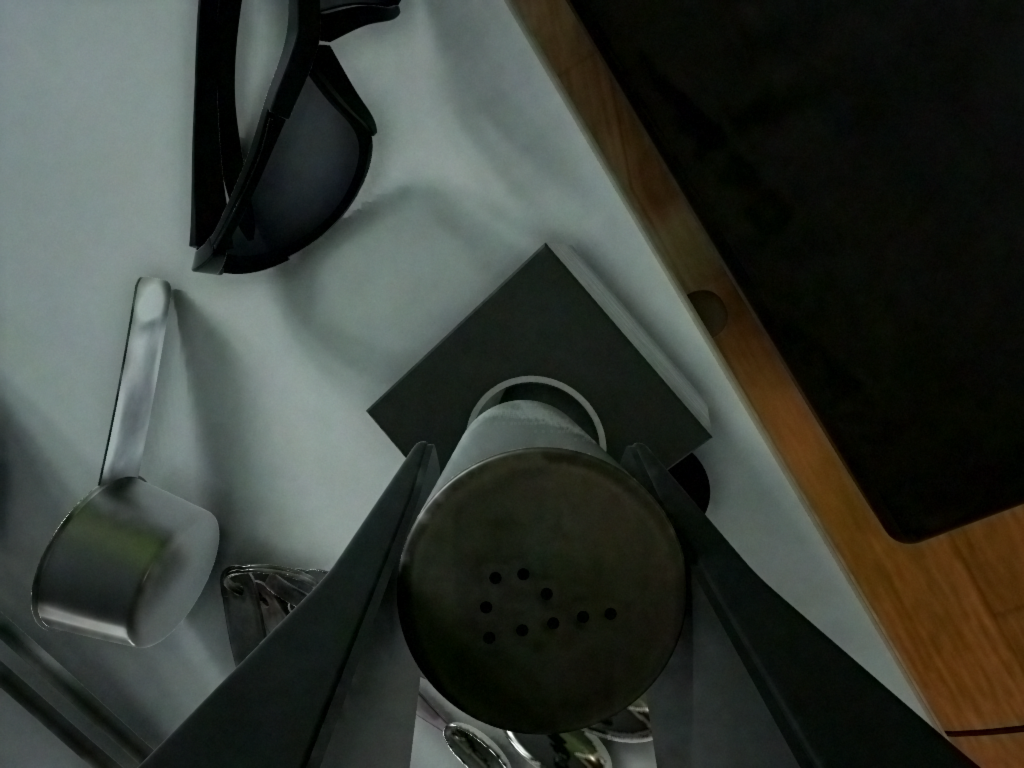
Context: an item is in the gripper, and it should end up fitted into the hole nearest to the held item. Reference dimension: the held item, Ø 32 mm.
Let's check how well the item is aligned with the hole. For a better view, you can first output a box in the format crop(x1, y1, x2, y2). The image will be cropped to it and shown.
crop(160, 168, 760, 768)
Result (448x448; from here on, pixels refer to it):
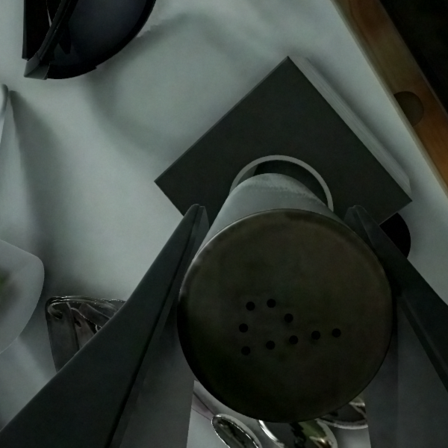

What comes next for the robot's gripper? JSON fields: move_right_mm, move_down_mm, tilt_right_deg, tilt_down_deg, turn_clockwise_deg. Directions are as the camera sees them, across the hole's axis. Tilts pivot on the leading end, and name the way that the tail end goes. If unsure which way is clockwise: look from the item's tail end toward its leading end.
{"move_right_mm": -0.2, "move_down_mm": -1.8, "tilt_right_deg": -15, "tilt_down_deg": 9, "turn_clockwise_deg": 0}

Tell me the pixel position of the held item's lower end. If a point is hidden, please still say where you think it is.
(271, 224)

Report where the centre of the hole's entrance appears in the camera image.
(279, 208)

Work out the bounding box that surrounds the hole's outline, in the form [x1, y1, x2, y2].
[232, 159, 328, 254]

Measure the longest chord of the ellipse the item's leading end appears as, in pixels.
104 px

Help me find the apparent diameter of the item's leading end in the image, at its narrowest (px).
102 px

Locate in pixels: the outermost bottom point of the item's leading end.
(271, 276)

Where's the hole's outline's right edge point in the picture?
(328, 211)

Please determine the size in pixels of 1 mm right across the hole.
2.9

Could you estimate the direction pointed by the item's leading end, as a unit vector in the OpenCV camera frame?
[-0.01, -0.04, 1.00]

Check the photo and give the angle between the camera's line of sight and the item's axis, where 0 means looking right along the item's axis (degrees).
10 degrees

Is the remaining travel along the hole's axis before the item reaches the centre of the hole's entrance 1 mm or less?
no

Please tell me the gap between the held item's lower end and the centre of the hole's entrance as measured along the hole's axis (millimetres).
12.2 mm

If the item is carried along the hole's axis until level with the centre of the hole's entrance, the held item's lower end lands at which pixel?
(279, 213)

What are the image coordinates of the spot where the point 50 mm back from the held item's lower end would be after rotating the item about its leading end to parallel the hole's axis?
(216, 299)
